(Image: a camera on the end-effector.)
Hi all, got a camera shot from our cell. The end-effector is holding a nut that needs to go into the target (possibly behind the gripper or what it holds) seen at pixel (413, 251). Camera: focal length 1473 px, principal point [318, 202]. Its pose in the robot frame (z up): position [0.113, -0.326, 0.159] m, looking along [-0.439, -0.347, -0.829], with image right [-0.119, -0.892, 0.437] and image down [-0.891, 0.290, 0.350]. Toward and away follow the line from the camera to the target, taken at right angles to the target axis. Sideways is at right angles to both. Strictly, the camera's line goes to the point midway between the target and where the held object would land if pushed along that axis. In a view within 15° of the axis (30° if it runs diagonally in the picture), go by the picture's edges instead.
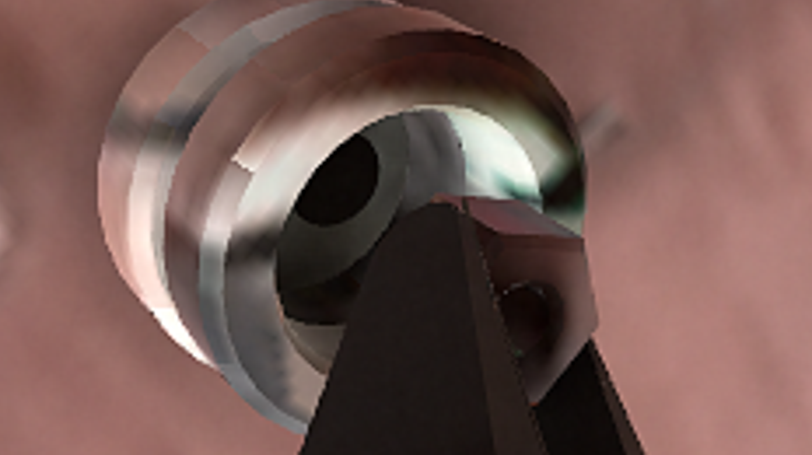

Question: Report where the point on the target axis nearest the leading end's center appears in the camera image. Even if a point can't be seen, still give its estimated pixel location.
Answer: [463, 290]
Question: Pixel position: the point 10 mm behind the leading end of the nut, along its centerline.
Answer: [522, 326]
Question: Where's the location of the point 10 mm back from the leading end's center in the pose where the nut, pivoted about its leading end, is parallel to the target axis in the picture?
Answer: [521, 328]
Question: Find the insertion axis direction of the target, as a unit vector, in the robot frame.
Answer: [0.00, 0.00, -1.00]
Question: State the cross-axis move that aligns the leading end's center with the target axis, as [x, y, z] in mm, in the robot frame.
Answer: [-1.7, -0.9, 0.0]
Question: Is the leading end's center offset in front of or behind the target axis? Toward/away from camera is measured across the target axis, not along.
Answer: In front
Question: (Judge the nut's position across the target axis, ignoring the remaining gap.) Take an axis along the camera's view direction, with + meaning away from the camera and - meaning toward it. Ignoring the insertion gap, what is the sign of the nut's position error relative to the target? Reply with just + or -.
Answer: -
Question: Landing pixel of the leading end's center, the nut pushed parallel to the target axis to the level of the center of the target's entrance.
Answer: [401, 236]
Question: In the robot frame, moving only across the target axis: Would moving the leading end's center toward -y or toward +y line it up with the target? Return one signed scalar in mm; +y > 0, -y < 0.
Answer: -1
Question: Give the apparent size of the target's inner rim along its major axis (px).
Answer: 298
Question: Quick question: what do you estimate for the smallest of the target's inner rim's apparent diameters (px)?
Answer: 235
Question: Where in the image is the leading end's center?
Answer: [451, 275]
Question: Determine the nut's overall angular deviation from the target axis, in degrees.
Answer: 1
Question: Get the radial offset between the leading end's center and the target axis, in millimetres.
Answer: 2
